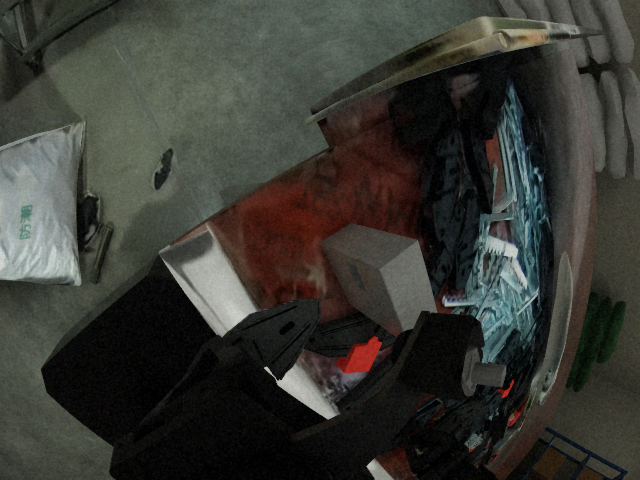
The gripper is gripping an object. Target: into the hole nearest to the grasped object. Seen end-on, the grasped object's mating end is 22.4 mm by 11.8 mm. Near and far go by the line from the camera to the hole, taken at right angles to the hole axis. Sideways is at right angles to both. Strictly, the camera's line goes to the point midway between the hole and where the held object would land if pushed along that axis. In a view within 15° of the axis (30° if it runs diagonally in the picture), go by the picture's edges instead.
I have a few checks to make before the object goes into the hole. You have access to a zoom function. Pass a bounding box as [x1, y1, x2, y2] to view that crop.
[200, 230, 380, 410]
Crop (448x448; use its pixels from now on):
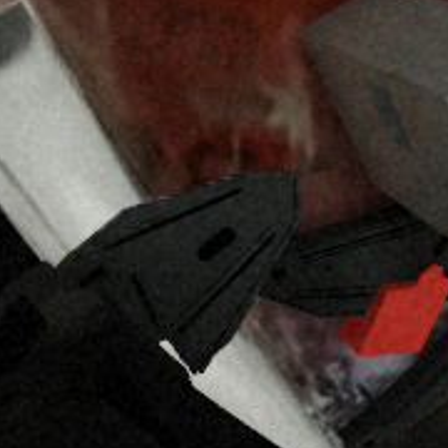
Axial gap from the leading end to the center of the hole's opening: 31.5 mm
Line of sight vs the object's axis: 73.4 degrees
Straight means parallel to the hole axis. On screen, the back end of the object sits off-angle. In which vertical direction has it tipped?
Down
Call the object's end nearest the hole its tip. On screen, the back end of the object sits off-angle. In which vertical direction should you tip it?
Up
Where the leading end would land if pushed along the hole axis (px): [381, 113]
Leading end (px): [292, 175]
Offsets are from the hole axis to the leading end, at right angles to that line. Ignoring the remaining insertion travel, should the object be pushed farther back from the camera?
No.
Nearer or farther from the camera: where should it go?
nearer
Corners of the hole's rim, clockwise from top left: [363, 77], [386, 88], [415, 154], [391, 140]
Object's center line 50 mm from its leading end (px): [154, 295]
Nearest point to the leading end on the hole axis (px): [298, 179]
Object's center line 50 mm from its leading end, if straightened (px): [140, 276]
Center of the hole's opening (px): [389, 116]
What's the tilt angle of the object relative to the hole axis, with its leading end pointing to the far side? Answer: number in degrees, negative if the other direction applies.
7.6
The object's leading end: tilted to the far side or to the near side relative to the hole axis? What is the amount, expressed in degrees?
Far side, 7.6 degrees
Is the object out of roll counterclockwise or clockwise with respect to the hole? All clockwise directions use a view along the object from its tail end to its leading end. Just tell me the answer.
Counterclockwise
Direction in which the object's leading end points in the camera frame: [0.71, -0.57, 0.42]
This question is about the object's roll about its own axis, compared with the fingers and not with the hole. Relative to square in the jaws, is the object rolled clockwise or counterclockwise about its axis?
Counterclockwise
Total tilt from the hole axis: 10.5 degrees
